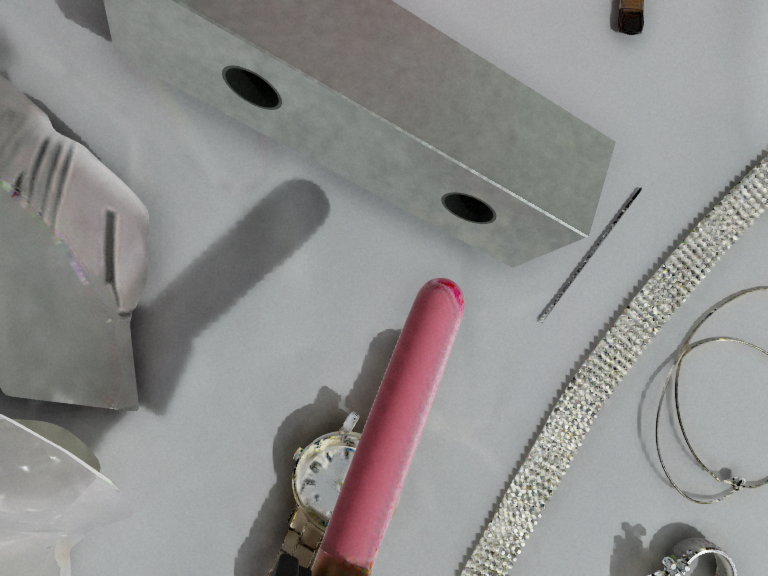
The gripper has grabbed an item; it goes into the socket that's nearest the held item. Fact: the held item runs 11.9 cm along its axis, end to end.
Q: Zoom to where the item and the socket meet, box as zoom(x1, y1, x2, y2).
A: zoom(230, 130, 600, 500)
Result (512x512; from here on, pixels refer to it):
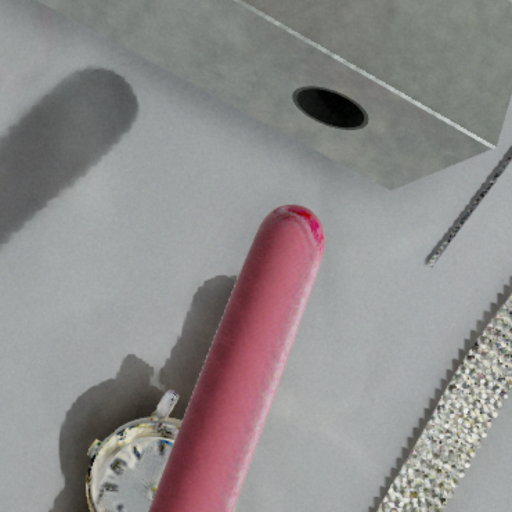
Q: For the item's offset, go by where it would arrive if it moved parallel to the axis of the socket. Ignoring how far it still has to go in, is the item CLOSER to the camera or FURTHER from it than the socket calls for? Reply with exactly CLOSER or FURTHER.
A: FURTHER
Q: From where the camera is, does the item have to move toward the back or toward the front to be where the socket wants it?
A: front
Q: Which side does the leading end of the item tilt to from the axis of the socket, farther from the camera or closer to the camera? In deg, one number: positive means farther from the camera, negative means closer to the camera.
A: 2
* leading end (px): (302, 208)
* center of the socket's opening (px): (330, 108)
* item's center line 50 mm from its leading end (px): (207, 468)
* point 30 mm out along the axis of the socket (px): (279, 245)
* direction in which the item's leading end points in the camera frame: [0.36, -0.87, 0.34]
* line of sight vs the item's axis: 67 degrees
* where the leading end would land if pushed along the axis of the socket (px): (336, 115)
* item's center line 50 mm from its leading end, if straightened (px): (207, 468)
